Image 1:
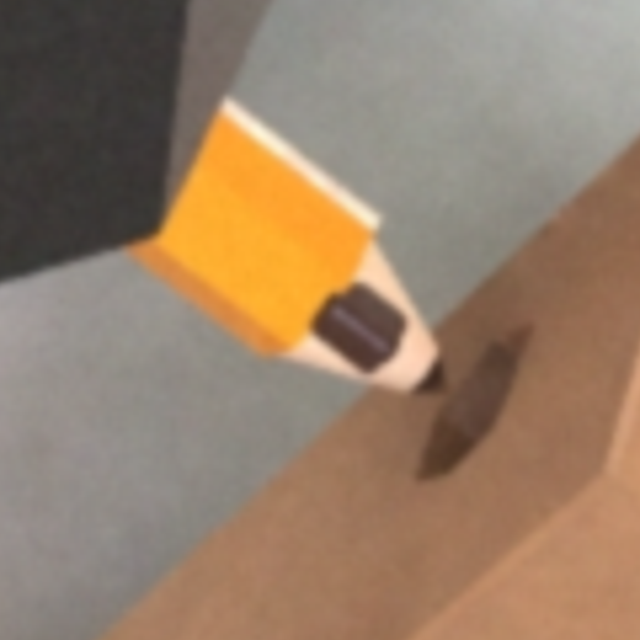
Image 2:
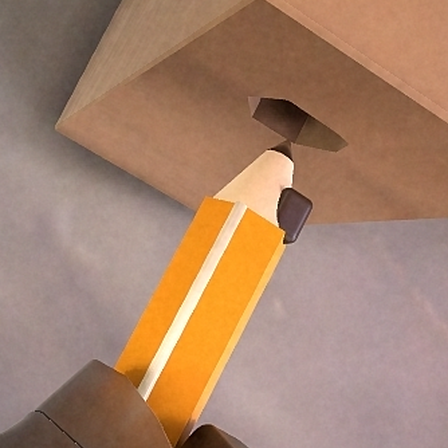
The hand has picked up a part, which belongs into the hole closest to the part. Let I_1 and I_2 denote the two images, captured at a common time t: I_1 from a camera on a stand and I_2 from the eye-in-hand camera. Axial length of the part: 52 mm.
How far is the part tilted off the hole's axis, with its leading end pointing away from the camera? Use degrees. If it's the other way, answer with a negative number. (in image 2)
4

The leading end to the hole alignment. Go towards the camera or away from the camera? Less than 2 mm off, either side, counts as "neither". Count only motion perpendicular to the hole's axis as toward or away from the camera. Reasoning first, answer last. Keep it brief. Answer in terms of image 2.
Image 2: leading end at [290, 137], hole at [294, 124]
Image 1: leading end at [452, 395], hole at [474, 404]
Let g be the gap along the axis, d the offset away from image 2's camera, and s the offset to the right in image 2
s ≈ 0.2 mm
In image 2 it looks 1.4 mm out along the axis: 0.95 g + 0.31 d = 1.4
In image 1 it looks 0.2 mm across the axis (down is positive): 0.9 d + 0.43 s = 0.2
Solving: g = 1.4 mm, d = 0.1 mm
Answer: neither

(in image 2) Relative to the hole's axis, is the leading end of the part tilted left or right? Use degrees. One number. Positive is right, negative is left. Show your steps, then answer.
Leading end at [290, 137]
30 mm back along its center line: [153, 399]
If it were straight, that would be at [157, 401]
The difference has a component of 4.2 px left
At about 10.21 px/mm, that's 4.2 / 10.21 = 0.4 mm
Its back end leans asin(0.4 / 30) = 1° that way, so its leading end points right
Answer: 1
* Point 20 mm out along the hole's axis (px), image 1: [189, 215]
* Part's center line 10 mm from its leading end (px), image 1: [319, 291]
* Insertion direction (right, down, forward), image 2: [0.45, -0.89, 0.09]
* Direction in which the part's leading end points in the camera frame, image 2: [0.46, -0.87, 0.16]
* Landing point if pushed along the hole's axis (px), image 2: [296, 126]
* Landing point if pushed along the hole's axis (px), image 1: [472, 408]
